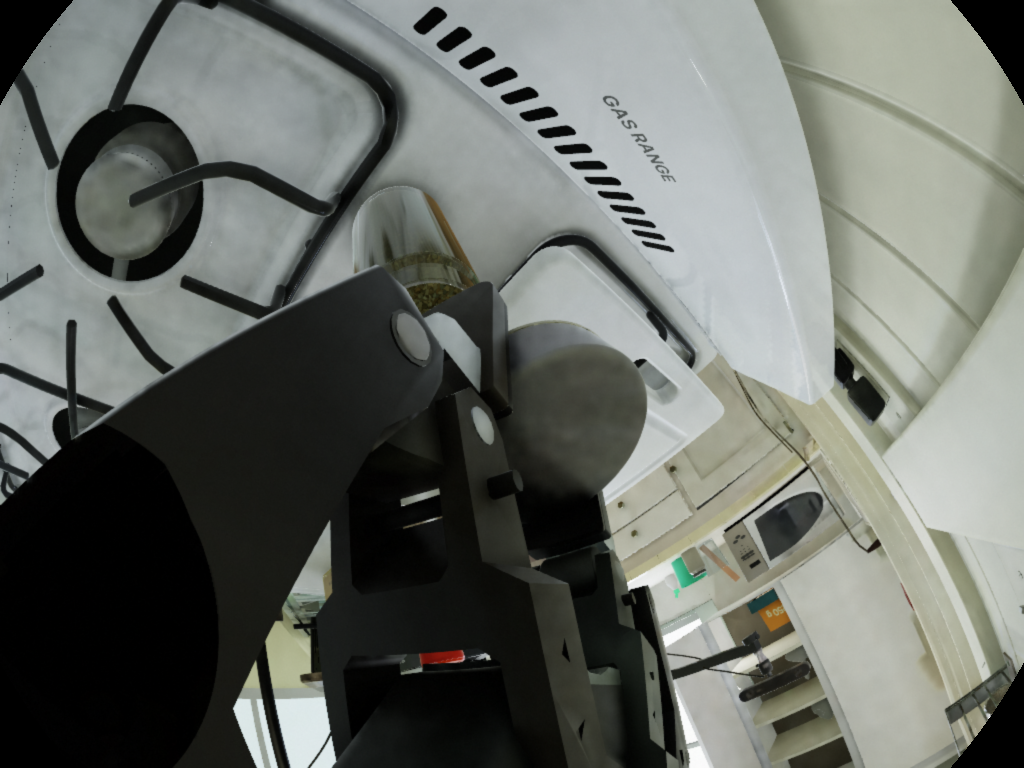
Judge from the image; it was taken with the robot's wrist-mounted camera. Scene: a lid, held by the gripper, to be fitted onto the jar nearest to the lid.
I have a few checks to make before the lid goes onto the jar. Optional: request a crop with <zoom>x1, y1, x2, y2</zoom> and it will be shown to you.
<zoom>230, 100, 690, 560</zoom>
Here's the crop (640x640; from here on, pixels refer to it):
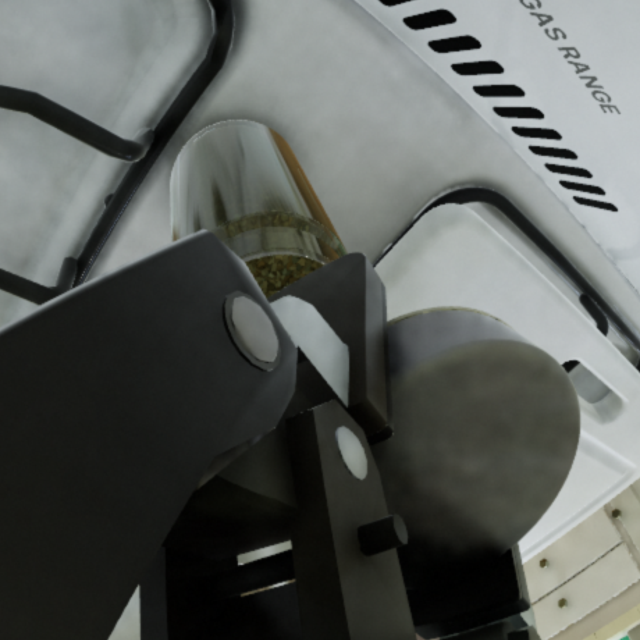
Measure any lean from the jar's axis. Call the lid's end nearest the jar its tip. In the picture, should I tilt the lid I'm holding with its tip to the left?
No
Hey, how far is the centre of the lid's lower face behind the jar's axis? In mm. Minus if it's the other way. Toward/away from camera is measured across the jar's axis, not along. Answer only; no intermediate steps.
-4.4
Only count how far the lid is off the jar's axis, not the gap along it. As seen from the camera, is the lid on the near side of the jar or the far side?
near
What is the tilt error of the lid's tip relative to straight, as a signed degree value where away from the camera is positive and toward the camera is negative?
+15°
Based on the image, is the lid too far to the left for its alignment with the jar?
No
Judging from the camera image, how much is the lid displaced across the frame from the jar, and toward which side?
18.9 mm toward the right
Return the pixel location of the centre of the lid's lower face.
(424, 436)
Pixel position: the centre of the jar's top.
(274, 325)
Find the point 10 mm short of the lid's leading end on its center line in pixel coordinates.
(453, 470)
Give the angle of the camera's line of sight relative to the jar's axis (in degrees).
40
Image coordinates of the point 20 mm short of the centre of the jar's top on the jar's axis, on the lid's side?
(292, 387)
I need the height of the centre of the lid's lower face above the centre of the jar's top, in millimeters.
45.9
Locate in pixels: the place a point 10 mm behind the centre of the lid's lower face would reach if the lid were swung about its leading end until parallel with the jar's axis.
(448, 484)
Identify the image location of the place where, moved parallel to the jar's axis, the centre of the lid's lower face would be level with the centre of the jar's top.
(348, 280)
